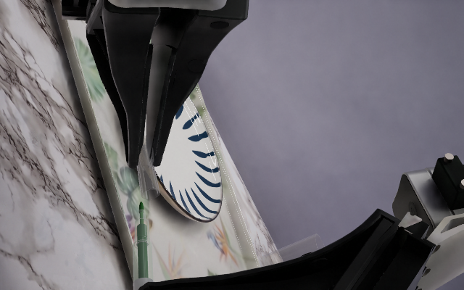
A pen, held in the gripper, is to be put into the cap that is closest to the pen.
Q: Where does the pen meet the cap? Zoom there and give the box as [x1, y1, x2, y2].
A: [70, 180, 170, 280]
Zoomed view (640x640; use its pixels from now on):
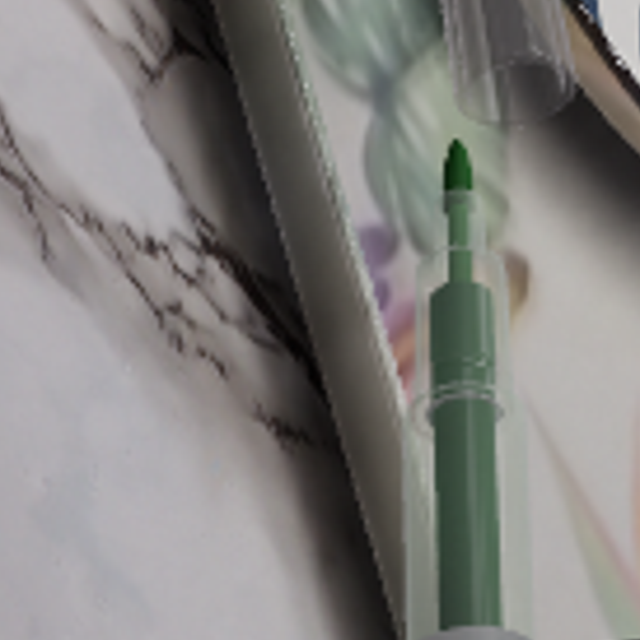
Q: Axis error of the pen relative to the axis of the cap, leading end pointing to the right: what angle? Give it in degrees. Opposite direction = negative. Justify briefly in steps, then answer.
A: Leading end at (456, 139)
30 mm back along its center line: (465, 446)
If it were straight, that would be at (504, 443)
The difference has a component of 38.7 px to the left
At about 12.79 px/mm, that's 38.7 / 12.79 = 3.0 mm
Its rear end leans asin(3.0 / 30) = 6° that way, so its leading end points to the right
=> 6
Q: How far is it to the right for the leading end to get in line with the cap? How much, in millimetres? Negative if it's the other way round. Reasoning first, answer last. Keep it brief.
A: Leading end at (456, 139), cap at (516, 92)
Gap along the axis ≈ 3.6 mm
Pushed straight in, it lands at (451, 106)
Its miss has a component of 66.3 px to the left
Scale that way ≈ 11.79 px/mm
Offset = 66.3 / 11.79 = 5.6 mm
=> 5.6
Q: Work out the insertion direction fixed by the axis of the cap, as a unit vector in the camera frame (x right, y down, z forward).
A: [-0.24, -0.75, 0.62]
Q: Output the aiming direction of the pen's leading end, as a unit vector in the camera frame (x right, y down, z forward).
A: [-0.14, -0.75, 0.65]
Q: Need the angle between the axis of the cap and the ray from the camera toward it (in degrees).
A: 55°
